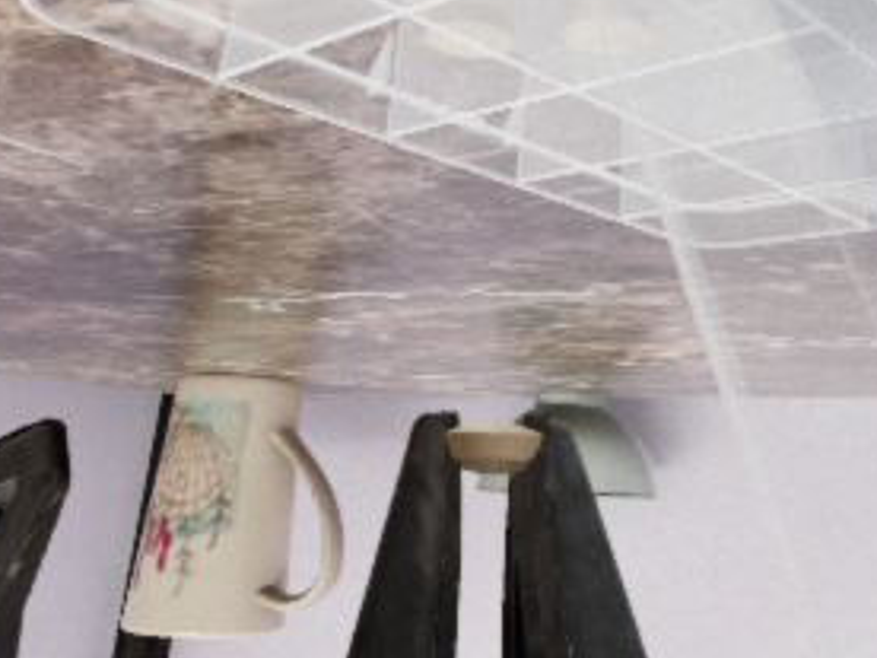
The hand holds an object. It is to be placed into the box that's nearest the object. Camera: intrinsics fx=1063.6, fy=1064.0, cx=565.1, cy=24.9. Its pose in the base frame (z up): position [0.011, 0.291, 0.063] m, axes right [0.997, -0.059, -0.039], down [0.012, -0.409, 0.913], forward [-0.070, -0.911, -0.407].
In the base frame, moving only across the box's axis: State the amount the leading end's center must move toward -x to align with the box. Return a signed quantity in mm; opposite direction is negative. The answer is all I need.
-3.9
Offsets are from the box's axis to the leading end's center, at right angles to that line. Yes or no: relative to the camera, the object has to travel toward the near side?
Yes
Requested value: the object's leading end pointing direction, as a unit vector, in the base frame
[-0.02, 0.01, -1.00]
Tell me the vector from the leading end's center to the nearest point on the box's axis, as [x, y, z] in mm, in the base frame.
[3.9, 1.9, 0.0]
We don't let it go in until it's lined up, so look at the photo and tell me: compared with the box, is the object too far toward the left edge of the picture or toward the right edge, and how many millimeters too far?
Toward the left edge, 3.7 mm
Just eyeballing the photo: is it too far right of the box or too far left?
It's too far left.
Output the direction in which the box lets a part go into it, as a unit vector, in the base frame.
[0.00, 0.00, -1.00]
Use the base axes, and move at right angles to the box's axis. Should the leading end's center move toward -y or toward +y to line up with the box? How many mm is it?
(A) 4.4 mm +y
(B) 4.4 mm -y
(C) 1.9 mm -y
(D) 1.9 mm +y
D
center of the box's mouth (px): [540, 142]
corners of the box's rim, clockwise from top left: [390, 137], [571, 92], [691, 147], [516, 181]
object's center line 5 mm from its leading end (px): [492, 467]
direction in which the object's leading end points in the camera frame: [0.02, -0.92, 0.40]
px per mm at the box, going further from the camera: 2.4
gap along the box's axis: 33.5 mm
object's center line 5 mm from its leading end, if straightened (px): [491, 467]
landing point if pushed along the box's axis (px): [511, 146]
